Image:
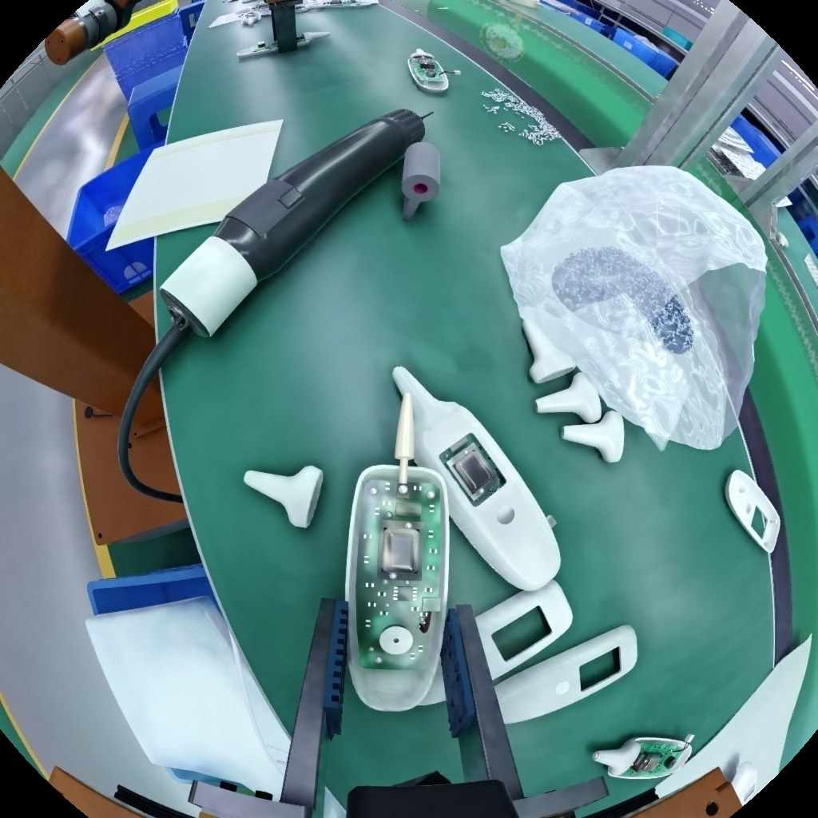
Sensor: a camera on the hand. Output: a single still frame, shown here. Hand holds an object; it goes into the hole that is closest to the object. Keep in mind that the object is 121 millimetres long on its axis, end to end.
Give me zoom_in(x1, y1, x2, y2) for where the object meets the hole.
zoom_in(230, 130, 610, 510)
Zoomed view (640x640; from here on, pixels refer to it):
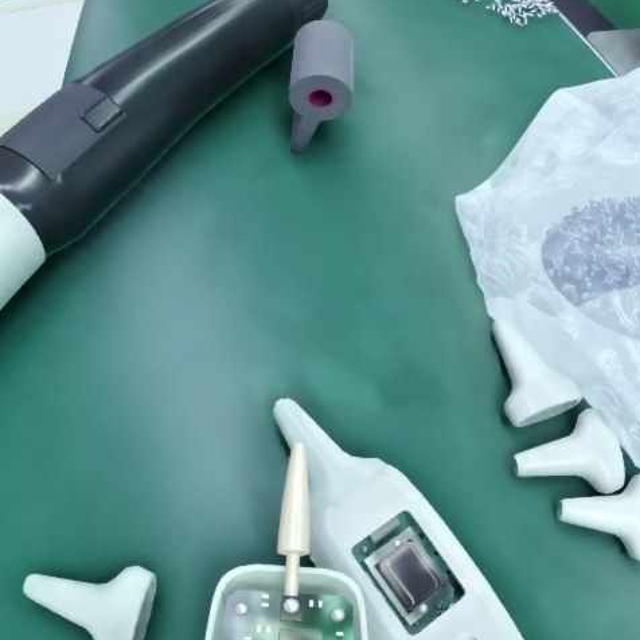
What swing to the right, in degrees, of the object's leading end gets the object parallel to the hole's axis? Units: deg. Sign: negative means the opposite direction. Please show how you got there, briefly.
Leading end at x=298, y=444
30 mm back along its center line: x=291, y=578
If it were straight, that would be at x=290, y=579
The difference has a component of 0.8 px to the right
At about 4.73 px/mm, that's 0.8 / 4.73 = 0.2 mm
Its back end leans asin(0.2 / 30) = 0° that way
Final answer: 0
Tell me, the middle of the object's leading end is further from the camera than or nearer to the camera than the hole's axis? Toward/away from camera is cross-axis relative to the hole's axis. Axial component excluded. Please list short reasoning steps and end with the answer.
Leading end at x=298, y=444, hole at x=320, y=98
Gap along the axis ≈ 118.4 mm
Pushed straight in, it lands at x=319, y=90
Its miss has a component of 8.1 px nearer to the camera
Scale that way ≈ 2.27 px/mm
Offset = 8.1 / 2.27 = 3.6 mm
Final answer: nearer
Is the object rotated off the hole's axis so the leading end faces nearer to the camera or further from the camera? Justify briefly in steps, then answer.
If it were straight, the object would be seen about 73° from end-on
It's seen about 68° from end-on
Its back end leans 73 - 68 = 5° nearer to the camera, so its leading end points further from the camera
Final answer: further
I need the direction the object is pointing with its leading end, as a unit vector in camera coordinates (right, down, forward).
[0.05, -0.94, 0.33]
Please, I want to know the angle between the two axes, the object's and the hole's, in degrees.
5°
